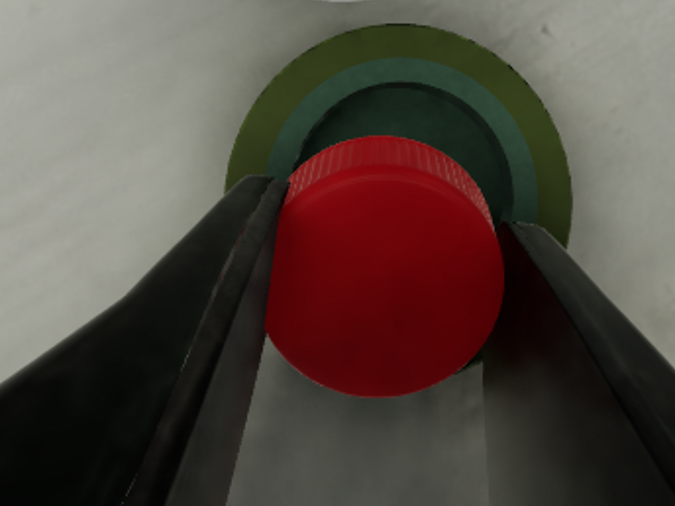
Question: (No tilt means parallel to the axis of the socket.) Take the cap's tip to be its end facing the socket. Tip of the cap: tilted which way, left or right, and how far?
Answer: 3° to the right
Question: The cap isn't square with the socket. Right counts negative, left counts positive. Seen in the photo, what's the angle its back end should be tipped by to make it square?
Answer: -3°
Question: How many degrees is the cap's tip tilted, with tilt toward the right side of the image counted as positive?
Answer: 3°
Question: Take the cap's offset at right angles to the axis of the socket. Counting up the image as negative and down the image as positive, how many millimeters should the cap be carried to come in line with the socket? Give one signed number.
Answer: -7 mm
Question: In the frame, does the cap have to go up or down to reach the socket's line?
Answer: It has to go up in the frame.
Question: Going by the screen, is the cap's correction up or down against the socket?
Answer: The correction is up on the screen.
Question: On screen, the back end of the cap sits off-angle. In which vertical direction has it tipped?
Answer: Down
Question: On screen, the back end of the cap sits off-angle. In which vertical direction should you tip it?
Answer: Up
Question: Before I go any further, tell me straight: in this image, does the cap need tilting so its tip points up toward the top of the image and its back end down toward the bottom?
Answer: No
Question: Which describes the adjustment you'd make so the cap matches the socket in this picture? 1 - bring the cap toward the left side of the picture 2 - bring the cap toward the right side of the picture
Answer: 2
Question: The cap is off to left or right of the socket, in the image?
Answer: Left
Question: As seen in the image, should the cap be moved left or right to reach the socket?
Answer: Right
